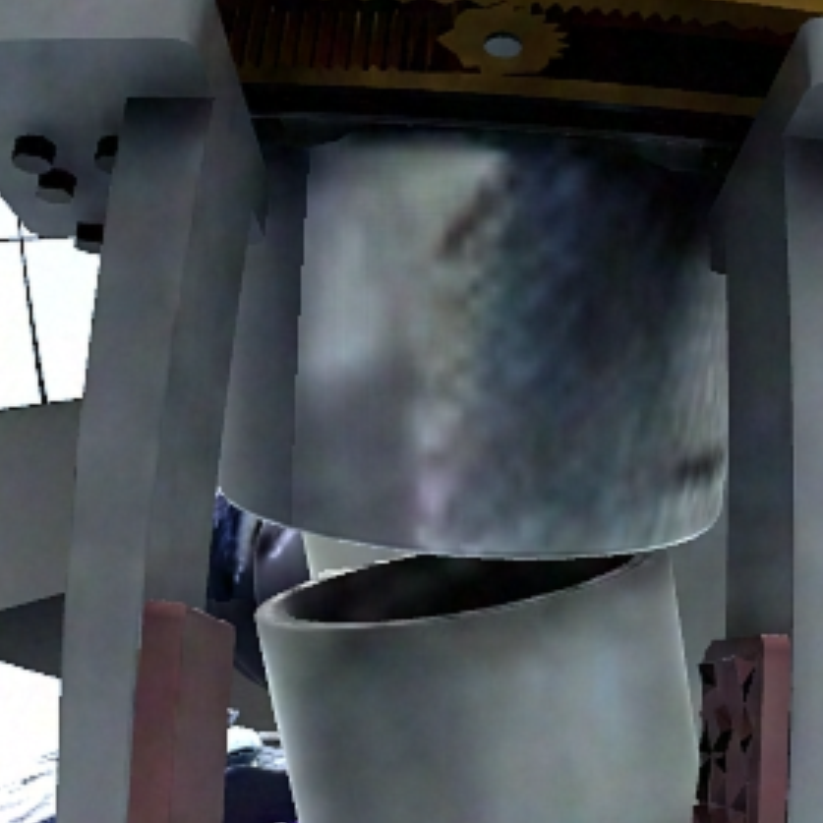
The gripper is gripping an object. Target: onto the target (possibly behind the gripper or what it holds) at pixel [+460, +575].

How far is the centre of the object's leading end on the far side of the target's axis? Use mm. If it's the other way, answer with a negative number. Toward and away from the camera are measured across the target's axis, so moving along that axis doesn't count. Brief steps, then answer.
Bottom at (467, 490), target at (460, 575)
Gap along the axis ≈ 10.8 mm
Pushed straight on, it lands at (482, 573)
Its miss has a component of 1.5 px towards the camera
Scale that way ≈ 1.34 px/mm
Offset = 1.5 / 1.34 = 1.1 mm
Answer: -1.1
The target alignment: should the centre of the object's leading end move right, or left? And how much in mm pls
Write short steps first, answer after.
Bottom at (467, 490), target at (460, 575)
Gap along the axis ≈ 10.8 mm
Pushed straight on, it lands at (482, 573)
Its miss has a component of 21.7 px right
Scale that way ≈ 7.83 px/mm
Offset = 21.7 / 7.83 = 2.8 mm
Answer: 2.8 mm left
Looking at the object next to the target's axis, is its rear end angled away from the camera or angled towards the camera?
towards
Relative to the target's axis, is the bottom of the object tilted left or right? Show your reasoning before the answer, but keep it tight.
Bottom at (467, 490)
30 mm back along its center line: (483, 251)
If it were straight, that would be at (428, 255)
The difference has a component of 53.4 px right
At about 8.03 px/mm, that's 53.4 / 8.03 = 6.7 mm
Its rear end leans asin(6.7 / 30) = 13° that way, so its bottom points left
Answer: left
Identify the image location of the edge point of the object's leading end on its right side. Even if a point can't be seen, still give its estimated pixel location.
(712, 501)
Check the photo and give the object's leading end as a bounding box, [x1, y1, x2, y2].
[215, 444, 719, 560]
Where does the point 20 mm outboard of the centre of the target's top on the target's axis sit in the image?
(434, 421)
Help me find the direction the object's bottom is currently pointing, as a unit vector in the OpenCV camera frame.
[-0.07, 0.99, 0.15]
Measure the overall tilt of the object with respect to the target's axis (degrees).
15
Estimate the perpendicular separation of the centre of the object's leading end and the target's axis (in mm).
3.0
